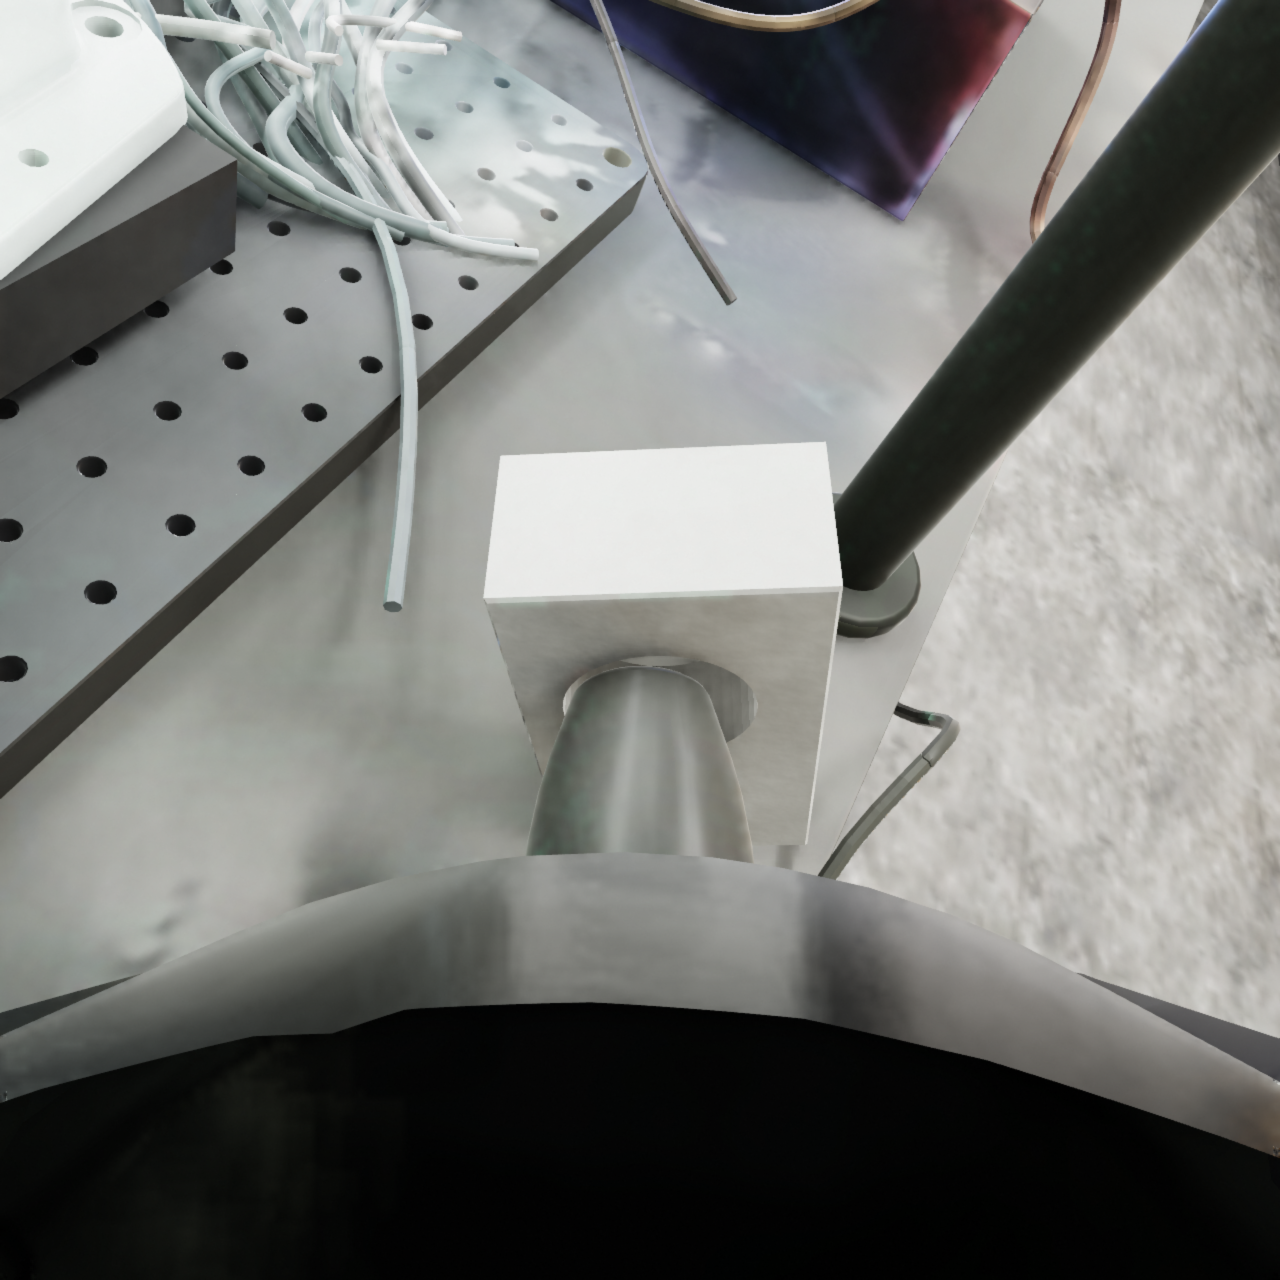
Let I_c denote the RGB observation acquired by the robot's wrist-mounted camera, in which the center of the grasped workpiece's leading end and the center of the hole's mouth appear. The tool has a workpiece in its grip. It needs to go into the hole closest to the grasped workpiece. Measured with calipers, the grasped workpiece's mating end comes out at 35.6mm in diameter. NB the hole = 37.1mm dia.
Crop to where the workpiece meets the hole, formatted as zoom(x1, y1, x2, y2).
zoom(460, 440, 870, 850)
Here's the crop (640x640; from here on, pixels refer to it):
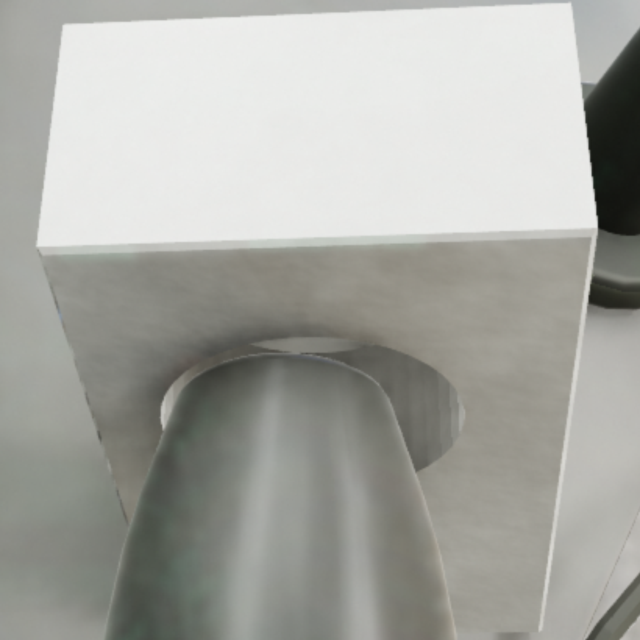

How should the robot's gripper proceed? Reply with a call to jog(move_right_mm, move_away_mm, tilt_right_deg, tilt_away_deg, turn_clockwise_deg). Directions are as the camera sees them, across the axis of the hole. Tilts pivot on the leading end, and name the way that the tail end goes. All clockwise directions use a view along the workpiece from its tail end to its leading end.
jog(3.5, 9.2, 0, -3, 0)
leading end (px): (283, 398)
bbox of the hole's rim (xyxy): [160, 337, 464, 493]
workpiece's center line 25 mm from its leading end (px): (280, 600)
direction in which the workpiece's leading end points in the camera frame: [0.01, -0.85, 0.52]
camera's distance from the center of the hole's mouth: 20.4 cm
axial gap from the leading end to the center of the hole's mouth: 2.5 mm
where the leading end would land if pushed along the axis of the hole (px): (283, 380)
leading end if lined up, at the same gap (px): (312, 438)
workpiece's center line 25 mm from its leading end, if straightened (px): (280, 595)
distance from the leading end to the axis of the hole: 9.9 mm
